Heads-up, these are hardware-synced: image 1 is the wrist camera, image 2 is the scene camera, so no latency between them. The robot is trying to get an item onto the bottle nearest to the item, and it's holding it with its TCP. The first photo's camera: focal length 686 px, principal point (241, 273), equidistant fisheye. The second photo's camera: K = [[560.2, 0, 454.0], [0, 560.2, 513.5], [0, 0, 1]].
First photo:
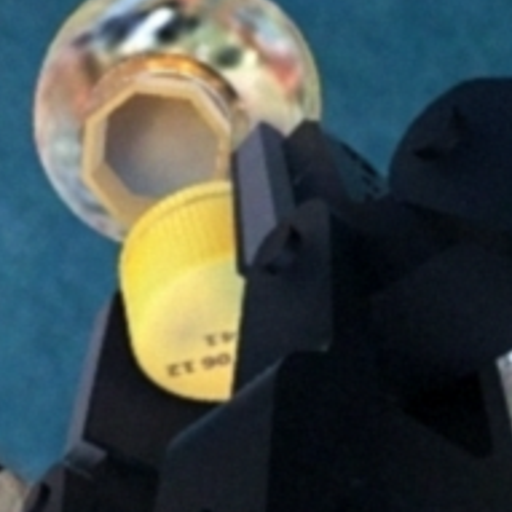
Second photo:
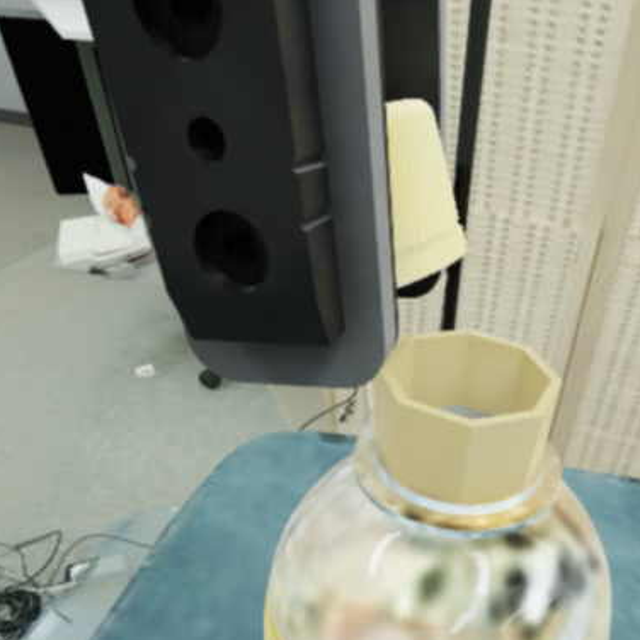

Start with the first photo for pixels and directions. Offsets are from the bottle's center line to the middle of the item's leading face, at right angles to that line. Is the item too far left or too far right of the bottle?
right

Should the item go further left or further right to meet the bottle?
left

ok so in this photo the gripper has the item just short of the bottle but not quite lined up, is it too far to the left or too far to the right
too far to the right

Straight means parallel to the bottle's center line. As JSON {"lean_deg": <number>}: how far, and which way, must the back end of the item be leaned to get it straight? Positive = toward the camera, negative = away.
{"lean_deg": 16.2}

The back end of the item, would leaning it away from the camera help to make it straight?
No

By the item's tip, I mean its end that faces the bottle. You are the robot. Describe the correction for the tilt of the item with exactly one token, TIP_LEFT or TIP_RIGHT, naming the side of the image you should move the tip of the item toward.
TIP_RIGHT

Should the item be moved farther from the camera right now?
No

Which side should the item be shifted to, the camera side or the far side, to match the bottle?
The camera side, 12 mm.

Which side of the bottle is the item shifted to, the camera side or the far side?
The far side, 12 mm.
